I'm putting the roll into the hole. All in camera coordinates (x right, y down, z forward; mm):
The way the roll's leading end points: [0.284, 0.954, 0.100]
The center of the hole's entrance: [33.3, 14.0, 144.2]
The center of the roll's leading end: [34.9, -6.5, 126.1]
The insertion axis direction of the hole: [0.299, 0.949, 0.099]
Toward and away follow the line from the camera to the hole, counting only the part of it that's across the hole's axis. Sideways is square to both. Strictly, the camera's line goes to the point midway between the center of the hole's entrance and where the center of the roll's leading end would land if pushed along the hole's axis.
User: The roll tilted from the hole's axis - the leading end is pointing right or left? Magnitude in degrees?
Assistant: left, 1 deg
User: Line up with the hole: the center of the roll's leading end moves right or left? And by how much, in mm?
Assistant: left, 11.2 mm
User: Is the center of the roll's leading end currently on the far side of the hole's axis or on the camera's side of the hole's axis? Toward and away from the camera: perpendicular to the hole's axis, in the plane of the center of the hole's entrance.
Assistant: camera's side
